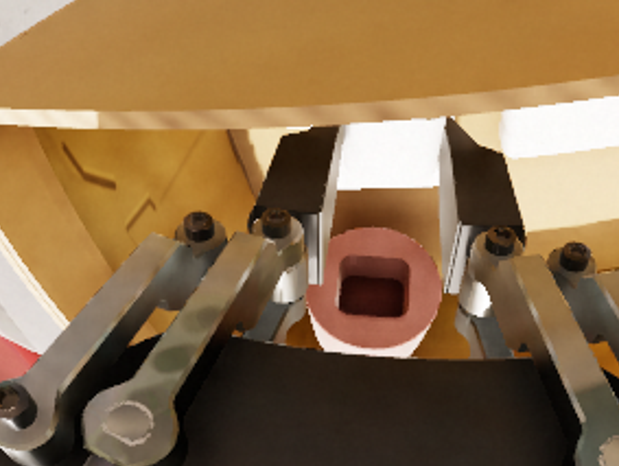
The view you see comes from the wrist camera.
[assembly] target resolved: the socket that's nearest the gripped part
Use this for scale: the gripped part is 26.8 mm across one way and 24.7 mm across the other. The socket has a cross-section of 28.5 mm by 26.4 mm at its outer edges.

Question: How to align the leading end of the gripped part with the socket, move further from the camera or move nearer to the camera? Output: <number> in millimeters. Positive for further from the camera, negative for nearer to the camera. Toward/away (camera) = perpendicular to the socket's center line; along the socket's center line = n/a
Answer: -19.7
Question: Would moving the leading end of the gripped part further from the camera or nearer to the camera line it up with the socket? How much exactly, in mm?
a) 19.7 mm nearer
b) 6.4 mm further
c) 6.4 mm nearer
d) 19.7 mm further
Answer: a
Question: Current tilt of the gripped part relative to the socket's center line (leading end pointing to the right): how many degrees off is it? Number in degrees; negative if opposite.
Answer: 1
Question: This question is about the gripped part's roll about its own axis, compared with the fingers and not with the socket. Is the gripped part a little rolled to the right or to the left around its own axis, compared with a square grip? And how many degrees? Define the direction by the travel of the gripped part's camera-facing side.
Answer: 1° right
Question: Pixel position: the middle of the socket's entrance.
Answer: (373, 285)
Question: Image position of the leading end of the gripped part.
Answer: (390, 151)
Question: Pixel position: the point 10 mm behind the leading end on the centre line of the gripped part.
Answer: (392, 129)
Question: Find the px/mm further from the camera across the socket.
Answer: 2.3
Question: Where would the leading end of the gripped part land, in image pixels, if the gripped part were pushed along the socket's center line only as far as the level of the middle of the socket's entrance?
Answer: (378, 242)
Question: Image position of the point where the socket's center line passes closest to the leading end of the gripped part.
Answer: (384, 207)
